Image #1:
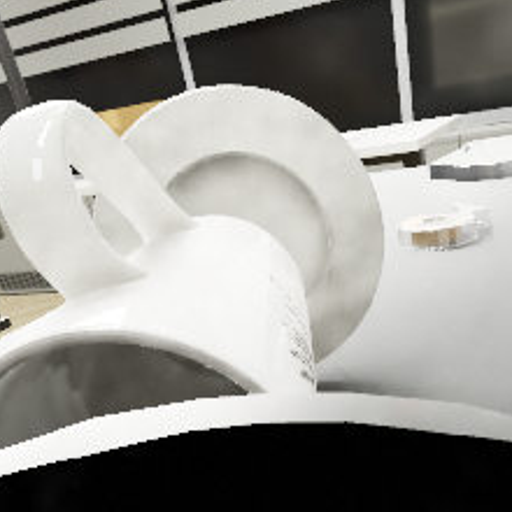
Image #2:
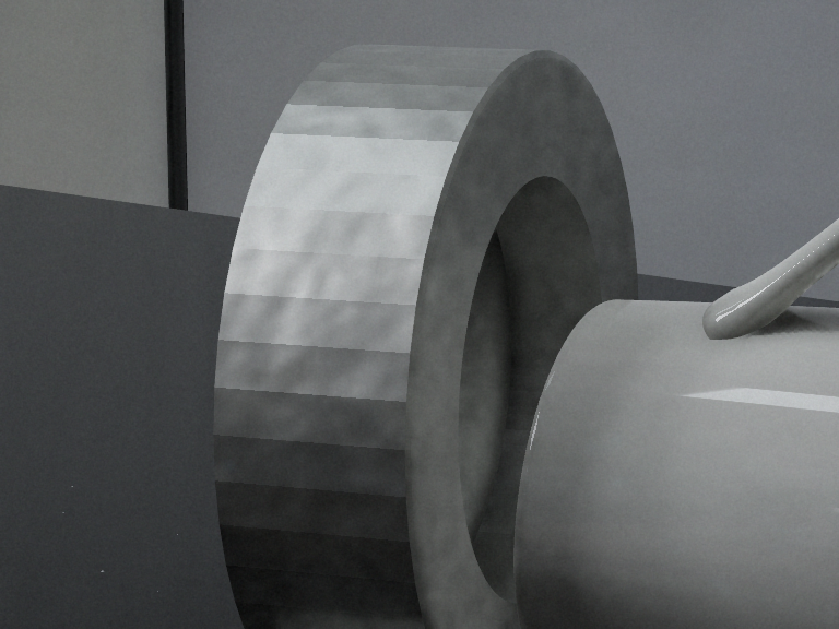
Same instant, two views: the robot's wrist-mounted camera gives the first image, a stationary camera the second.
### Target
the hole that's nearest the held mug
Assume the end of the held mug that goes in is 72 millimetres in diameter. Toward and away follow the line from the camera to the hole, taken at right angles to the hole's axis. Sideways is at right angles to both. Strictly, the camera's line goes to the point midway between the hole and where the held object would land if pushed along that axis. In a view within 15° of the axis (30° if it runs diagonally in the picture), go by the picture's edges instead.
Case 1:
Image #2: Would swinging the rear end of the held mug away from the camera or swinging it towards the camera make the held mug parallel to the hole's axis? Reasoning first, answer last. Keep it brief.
If it were straight, the held mug would be seen about 72° from end-on
It's seen about 70° from end-on
Its rear end leans 72 - 70 = 2° towards the camera, so its leading end points away from the camera
So: Away
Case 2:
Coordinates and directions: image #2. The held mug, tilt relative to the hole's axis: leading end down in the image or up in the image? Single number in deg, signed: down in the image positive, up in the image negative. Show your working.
Leading end at (587, 492)
30 mm back along its center line: (749, 517)
If it were straight, that would be at (752, 506)
The difference has a component of 10.7 px down in the image
At about 5.8 px/mm, that's 10.7 / 5.8 = 1.8 mm
Its rear end leans asin(1.8 / 30) = 3° that way, so its leading end points up in the image
So: -3
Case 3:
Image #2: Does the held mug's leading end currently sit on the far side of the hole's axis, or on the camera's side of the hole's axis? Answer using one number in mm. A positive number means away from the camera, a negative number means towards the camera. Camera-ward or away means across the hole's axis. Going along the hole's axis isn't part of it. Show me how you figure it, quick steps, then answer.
Image #2: leading end at (587, 492), hole at (535, 389)
Image #1: leading end at (222, 300), hole at (240, 251)
Let g be the gap along the axis, d the offset away from image #2's camera, and s the offset downward in image #2
s ≈ 17.5 mm
In image #2 it looks 10.5 mm out along the axis: 0.94 g + 0.33 d - 0.01 s = 10.5
In image #1 it looks 0.6 mm across the axis (right is positive): 0.93 d + 0.36 s = 0.6
Solving: g = 13.5 mm, d = -6.1 mm
So: -6.1
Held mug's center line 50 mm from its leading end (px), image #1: (200, 353)
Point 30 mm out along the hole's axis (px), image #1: (233, 269)
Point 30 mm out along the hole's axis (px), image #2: (695, 401)
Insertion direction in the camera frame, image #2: [-0.93, -0.06, 0.37]
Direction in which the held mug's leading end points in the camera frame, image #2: [-0.91, -0.12, 0.40]
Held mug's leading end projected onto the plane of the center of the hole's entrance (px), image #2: (516, 486)
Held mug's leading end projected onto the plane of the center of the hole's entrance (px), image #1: (226, 291)
